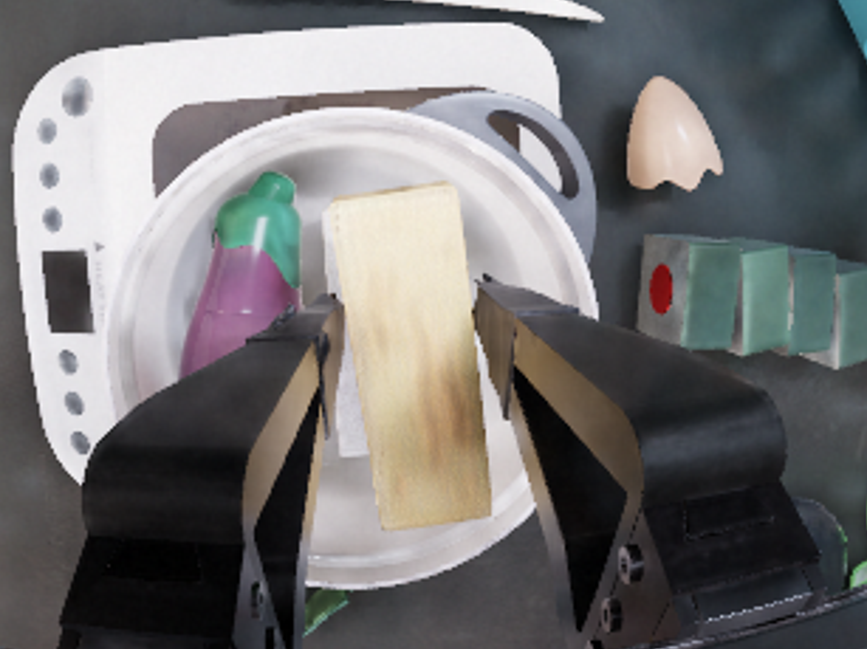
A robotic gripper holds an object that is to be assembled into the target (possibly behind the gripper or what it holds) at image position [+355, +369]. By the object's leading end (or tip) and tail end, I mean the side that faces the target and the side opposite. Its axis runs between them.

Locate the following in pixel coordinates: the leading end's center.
[415, 359]
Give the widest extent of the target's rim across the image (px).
484
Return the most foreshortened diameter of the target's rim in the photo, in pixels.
464
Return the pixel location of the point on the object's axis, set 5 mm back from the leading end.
[416, 367]
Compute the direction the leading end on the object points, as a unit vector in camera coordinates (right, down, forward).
[0.04, -0.15, 0.99]
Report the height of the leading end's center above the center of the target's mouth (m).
0.005
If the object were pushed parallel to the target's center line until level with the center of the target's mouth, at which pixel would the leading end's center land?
[412, 353]
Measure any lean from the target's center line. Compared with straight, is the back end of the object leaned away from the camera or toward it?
Away from the camera
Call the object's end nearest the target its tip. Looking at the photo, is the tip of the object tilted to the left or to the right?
To the right.
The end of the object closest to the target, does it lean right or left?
It leans right.
